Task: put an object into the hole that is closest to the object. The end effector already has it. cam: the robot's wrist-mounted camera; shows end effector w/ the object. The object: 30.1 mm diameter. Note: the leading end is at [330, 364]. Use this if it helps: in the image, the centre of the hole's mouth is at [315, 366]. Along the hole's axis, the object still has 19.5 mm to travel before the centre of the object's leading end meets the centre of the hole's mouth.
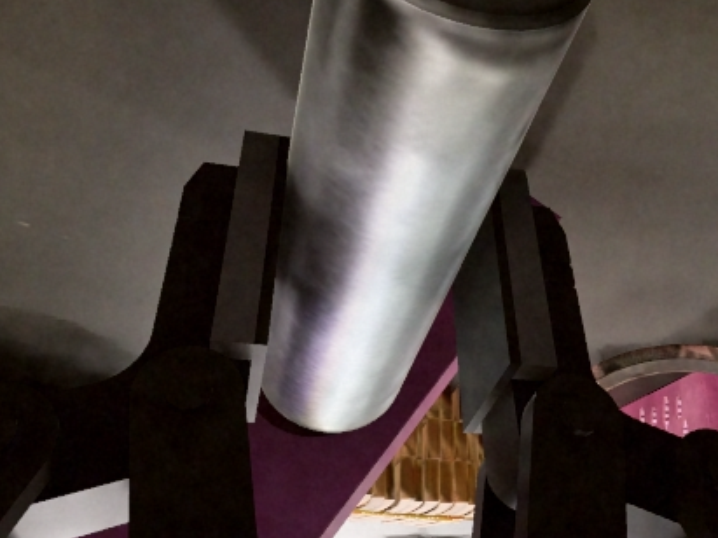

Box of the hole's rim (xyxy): [242, 302, 385, 437]

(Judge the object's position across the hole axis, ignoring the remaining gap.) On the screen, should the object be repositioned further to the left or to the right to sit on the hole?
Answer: It should be repositioned further to the left.

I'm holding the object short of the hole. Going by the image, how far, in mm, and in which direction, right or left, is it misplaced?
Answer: 3.2 mm, right

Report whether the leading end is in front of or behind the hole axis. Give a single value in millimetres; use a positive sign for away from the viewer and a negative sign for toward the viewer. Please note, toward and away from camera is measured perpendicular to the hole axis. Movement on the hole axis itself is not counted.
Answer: -6.4

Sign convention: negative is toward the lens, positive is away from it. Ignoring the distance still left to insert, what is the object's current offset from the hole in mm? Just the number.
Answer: -6.4
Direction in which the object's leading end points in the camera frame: [-0.26, 0.59, 0.76]
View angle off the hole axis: 21°
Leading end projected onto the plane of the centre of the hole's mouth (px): [324, 395]
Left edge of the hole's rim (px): [244, 355]

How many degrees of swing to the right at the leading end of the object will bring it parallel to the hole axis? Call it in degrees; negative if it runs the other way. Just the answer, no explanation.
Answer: 3

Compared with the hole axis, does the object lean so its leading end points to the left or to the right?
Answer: Left
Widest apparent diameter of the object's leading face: 147 px
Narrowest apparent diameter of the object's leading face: 130 px
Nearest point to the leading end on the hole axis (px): [320, 334]

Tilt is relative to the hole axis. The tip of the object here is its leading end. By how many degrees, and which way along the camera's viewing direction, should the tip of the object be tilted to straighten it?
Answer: 7° away from the camera

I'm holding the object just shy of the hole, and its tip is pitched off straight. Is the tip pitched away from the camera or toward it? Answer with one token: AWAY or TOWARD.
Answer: TOWARD
